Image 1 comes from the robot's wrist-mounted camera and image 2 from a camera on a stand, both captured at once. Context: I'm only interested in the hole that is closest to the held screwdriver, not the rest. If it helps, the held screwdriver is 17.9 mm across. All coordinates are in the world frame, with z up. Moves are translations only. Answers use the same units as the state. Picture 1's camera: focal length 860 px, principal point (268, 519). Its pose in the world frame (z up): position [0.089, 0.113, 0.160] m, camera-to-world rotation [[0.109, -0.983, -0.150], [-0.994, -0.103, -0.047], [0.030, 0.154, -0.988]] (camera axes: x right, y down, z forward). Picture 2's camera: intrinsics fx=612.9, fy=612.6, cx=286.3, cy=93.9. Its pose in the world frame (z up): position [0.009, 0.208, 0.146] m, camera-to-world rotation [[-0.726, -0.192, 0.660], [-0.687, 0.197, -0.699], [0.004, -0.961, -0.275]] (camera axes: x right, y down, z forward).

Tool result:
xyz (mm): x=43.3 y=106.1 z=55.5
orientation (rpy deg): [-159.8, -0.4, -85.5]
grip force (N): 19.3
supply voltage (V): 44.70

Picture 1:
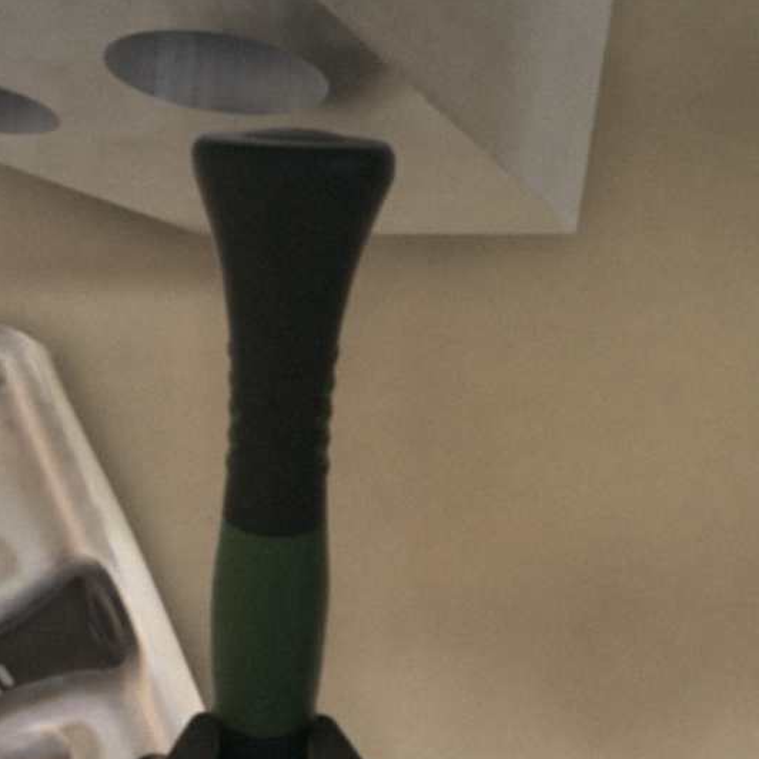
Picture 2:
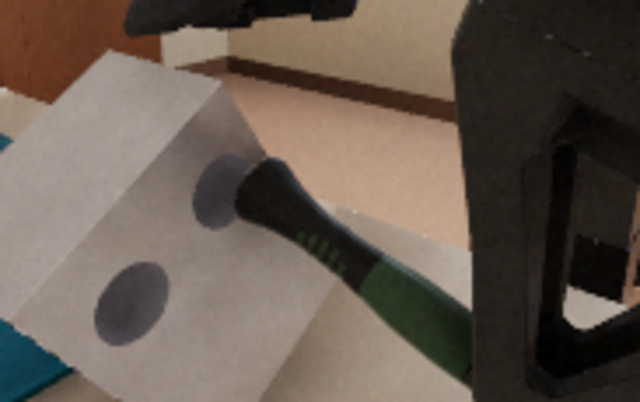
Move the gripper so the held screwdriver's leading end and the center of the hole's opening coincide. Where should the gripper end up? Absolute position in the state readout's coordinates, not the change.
x=46.8 y=113.2 z=54.6
